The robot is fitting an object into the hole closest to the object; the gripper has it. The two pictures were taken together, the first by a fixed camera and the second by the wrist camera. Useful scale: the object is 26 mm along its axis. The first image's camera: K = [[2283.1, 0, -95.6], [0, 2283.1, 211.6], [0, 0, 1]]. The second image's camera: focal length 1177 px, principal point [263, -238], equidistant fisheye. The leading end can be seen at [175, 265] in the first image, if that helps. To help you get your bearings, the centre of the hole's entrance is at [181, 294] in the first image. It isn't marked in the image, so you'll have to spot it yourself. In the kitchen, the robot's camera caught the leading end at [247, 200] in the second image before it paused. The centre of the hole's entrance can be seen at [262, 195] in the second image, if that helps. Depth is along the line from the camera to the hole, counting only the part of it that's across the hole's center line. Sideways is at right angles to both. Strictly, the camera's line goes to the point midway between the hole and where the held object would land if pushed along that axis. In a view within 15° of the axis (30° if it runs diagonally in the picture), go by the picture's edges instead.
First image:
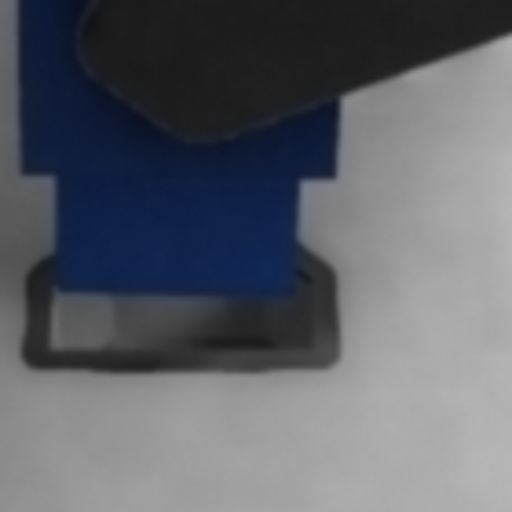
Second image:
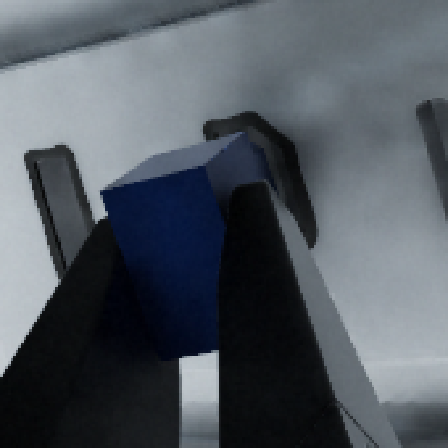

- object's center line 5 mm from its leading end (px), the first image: [176, 203]
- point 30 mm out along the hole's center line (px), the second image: [108, 268]
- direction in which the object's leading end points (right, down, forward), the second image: [0.25, 0.08, 0.96]
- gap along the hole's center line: 3.2 mm
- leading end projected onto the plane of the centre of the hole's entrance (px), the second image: [262, 193]
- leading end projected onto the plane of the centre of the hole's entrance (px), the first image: [177, 294]
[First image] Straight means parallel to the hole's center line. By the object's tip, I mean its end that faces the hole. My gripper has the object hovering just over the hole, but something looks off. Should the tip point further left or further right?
Further right.
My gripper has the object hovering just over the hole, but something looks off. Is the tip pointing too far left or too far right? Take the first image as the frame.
Too far left.
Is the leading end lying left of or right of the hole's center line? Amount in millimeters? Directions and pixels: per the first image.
left, 0.3 mm
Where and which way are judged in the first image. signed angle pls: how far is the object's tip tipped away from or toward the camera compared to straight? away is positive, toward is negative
-19.2°
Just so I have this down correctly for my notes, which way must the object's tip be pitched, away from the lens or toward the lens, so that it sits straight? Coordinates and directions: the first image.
Away
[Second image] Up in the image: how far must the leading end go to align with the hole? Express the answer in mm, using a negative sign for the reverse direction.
-0.3
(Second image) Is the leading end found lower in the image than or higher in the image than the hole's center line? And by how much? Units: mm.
higher, 0.3 mm
